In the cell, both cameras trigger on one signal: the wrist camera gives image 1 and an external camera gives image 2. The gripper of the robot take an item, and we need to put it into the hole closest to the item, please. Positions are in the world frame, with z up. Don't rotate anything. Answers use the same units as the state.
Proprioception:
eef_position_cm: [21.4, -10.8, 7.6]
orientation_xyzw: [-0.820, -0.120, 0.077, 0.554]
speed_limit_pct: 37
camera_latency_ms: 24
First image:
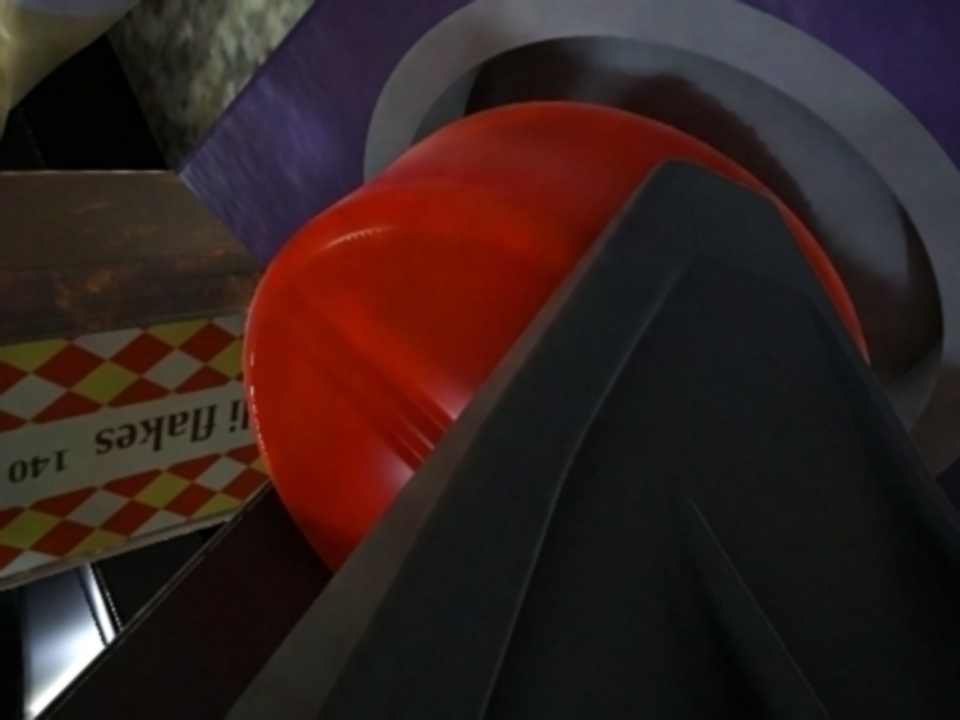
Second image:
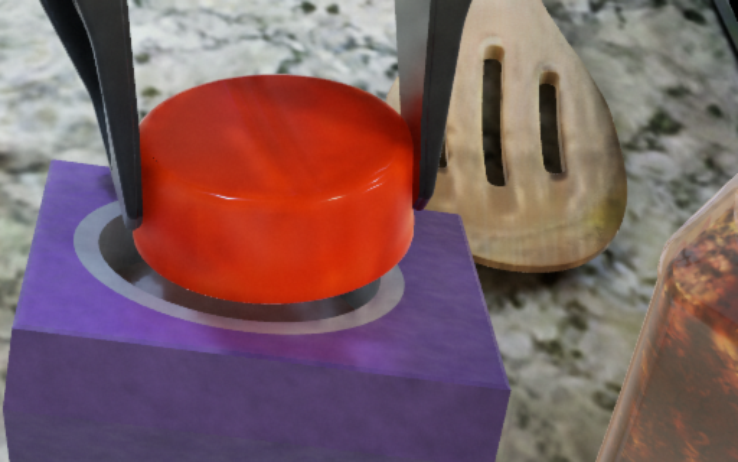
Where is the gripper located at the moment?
[21.4, -10.8, 7.6]

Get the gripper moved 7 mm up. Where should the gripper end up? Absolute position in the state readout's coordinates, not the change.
[21.4, -10.8, 8.3]
